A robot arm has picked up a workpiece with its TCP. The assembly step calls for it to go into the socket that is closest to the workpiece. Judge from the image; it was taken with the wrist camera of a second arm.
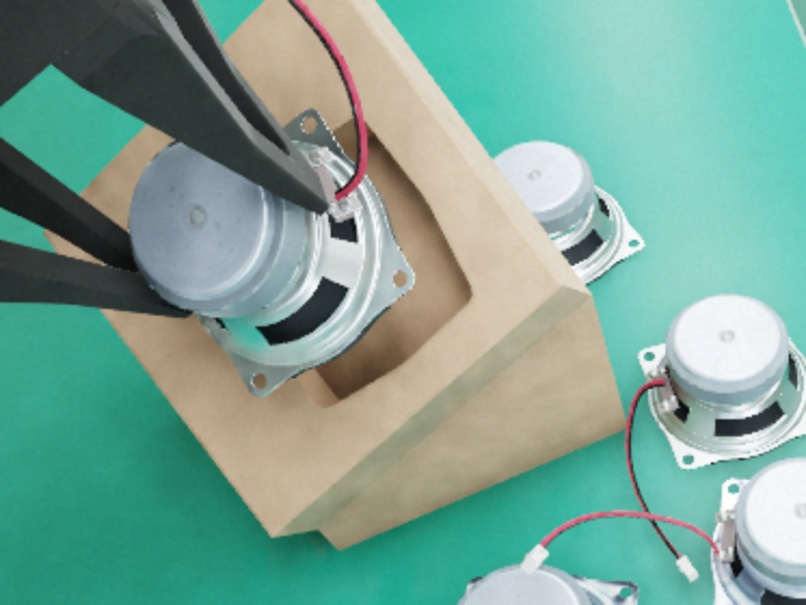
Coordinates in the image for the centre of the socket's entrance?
[340, 266]
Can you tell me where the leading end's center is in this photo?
[292, 257]
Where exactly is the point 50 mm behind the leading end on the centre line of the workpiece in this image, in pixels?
[147, 197]
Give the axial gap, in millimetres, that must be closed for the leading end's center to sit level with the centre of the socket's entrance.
17.4 mm
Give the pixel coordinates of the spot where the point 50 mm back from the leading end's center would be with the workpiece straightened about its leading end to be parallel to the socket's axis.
[150, 222]
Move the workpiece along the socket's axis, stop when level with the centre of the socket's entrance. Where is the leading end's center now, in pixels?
[330, 266]
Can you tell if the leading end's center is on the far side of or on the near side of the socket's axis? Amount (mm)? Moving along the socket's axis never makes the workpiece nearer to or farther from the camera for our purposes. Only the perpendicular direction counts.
far side, 3.5 mm
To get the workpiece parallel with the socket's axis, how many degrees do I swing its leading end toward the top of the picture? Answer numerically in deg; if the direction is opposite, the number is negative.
6
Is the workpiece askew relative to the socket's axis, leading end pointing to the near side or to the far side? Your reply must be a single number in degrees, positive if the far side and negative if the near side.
-2
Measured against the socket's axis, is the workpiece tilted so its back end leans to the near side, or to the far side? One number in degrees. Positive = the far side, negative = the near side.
2
